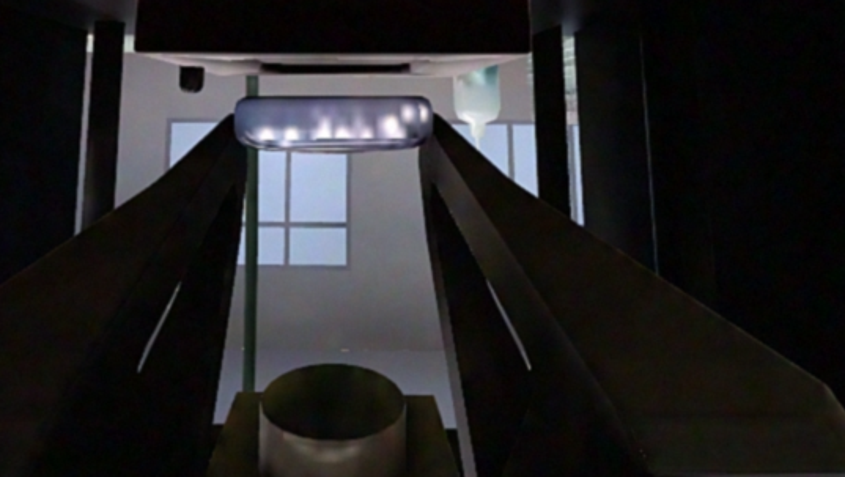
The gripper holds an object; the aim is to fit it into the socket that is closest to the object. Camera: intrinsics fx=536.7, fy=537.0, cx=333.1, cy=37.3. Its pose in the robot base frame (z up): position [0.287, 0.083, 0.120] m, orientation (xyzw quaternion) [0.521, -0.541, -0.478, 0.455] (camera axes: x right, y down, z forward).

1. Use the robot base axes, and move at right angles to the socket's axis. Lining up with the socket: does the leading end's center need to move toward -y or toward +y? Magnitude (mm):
0.3 mm +y
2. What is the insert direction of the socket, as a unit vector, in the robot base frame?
[0.00, 0.00, -1.00]
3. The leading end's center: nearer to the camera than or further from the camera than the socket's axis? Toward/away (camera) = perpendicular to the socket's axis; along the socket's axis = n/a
nearer
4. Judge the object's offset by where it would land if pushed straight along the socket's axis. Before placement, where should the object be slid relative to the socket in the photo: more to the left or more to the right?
It should be slid more to the right.
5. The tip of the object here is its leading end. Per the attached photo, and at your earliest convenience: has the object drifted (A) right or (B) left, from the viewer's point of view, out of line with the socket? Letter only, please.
B
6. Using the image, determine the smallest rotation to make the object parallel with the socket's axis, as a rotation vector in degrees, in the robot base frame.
[-1, 0, 0]
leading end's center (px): (331, 97)
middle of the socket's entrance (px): (334, 67)
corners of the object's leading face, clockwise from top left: (228, 95), (440, 95), (401, 98), (255, 99)
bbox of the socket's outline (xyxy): [224, 58, 441, 74]
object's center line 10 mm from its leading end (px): (331, 143)
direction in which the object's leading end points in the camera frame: [0.00, -0.99, 0.13]
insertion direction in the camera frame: [0.01, -0.99, 0.13]
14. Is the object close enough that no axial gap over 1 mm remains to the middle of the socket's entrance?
no
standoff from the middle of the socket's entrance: 8.4 mm
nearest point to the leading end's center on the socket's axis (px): (334, 99)
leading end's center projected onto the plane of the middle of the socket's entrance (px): (331, 59)
